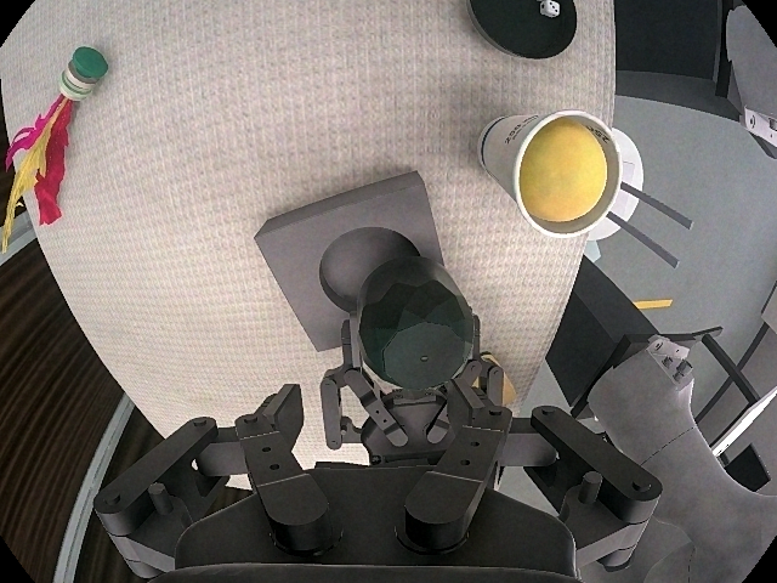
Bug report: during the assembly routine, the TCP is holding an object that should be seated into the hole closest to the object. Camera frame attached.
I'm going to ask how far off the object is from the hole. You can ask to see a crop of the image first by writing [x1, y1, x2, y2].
[180, 150, 510, 480]
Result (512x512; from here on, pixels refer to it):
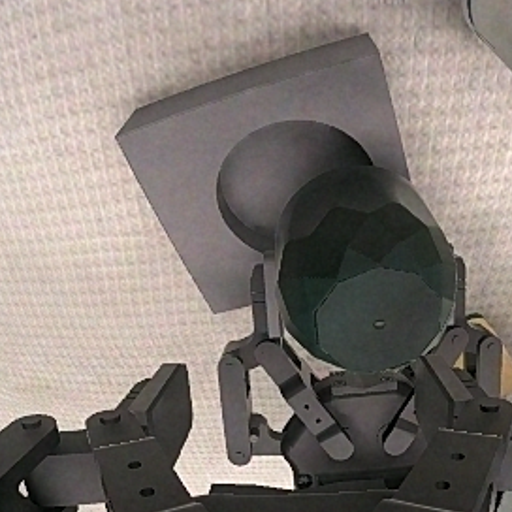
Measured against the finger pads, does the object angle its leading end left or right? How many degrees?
1° right
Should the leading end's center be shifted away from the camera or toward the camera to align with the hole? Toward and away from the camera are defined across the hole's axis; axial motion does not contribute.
Toward
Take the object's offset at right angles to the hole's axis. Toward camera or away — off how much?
20.2 mm away from the camera.
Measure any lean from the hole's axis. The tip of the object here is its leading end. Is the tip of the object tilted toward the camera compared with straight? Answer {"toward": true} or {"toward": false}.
{"toward": false}
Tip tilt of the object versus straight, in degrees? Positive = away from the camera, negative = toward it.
+11°
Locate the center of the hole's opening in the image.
(297, 195)
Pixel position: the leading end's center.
(356, 242)
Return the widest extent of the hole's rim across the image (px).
162
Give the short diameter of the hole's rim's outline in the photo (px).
140
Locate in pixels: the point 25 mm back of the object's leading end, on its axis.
(363, 267)
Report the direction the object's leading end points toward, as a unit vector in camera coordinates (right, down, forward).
[-0.06, -0.40, 0.92]
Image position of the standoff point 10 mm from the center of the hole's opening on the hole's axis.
(297, 207)
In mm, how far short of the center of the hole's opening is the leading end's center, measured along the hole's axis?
13.8 mm
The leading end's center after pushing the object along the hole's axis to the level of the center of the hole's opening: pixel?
(353, 225)
